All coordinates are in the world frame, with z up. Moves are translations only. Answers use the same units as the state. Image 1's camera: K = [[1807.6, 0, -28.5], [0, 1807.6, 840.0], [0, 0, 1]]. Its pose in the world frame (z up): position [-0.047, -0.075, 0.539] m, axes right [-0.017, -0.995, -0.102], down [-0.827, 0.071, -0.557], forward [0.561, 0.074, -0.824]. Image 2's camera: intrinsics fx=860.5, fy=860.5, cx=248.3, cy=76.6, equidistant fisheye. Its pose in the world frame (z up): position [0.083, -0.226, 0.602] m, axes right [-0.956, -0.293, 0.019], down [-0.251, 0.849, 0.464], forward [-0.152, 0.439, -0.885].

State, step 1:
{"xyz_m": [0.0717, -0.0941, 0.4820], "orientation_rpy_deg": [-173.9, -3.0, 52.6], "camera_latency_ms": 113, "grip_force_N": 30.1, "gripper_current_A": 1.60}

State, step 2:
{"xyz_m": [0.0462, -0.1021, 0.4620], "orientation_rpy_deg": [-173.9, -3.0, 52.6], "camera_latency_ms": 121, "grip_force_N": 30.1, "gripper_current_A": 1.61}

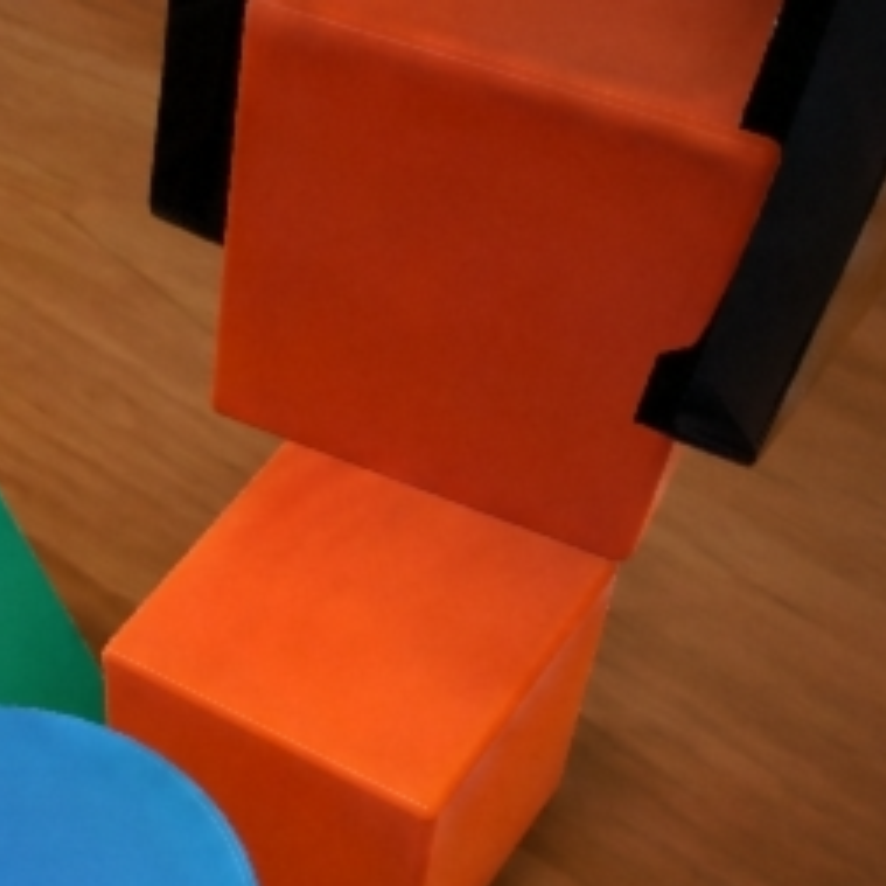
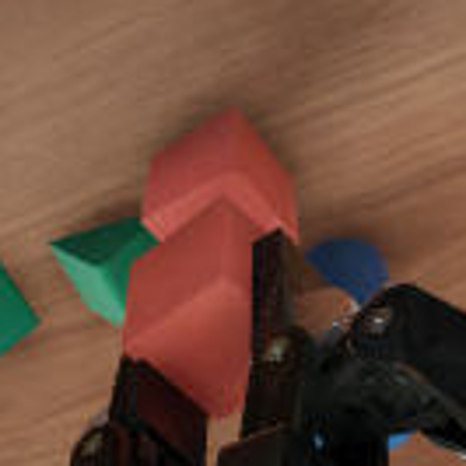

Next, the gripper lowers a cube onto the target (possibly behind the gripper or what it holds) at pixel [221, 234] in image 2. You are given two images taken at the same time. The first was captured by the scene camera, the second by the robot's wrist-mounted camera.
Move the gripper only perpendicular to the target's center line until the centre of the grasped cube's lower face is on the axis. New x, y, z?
[0.0441, -0.0945, 0.4620]
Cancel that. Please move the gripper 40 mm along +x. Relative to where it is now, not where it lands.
[0.0400, 0.0000, 0.0000]
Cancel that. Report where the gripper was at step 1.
[0.0717, -0.0941, 0.4820]
